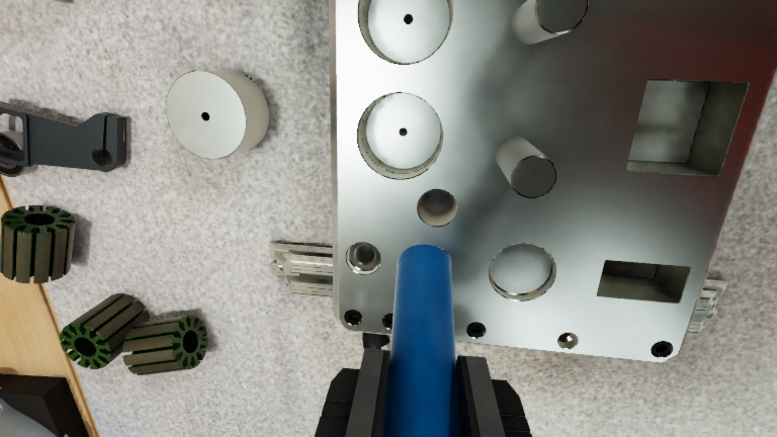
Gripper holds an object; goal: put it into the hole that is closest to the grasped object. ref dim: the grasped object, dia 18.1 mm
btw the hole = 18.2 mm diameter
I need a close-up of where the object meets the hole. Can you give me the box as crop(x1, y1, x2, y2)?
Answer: crop(250, 37, 650, 437)
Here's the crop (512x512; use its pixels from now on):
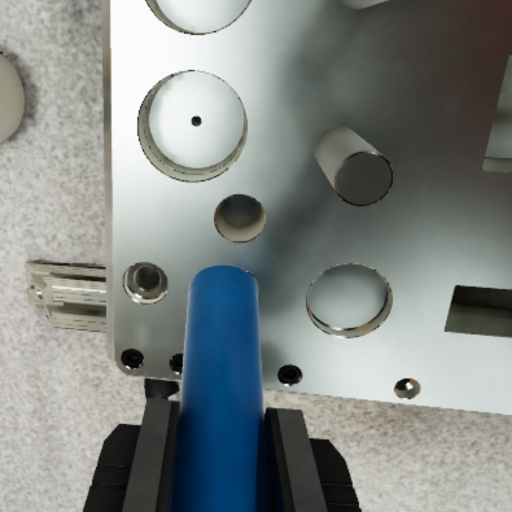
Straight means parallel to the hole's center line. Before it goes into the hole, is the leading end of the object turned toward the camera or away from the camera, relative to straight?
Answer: toward
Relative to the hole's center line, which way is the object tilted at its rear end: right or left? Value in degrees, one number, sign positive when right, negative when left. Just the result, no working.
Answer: 4
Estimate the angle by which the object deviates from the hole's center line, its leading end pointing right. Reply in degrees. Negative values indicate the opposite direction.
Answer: -4
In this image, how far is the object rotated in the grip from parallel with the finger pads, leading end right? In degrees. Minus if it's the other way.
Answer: 0
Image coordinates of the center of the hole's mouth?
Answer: x=239, y=218
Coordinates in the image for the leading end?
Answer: x=222, y=287
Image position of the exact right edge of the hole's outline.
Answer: x=264, y=220
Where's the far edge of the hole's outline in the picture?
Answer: x=237, y=241
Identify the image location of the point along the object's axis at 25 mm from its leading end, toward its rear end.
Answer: x=221, y=367
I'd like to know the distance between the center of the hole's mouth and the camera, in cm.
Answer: 19.5 cm
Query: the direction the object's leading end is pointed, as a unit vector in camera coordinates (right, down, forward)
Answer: [0.08, -0.66, 0.75]
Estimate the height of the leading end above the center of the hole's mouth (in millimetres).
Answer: 59.8
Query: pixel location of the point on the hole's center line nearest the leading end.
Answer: x=235, y=289
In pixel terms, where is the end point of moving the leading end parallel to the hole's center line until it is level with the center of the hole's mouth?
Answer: x=230, y=217
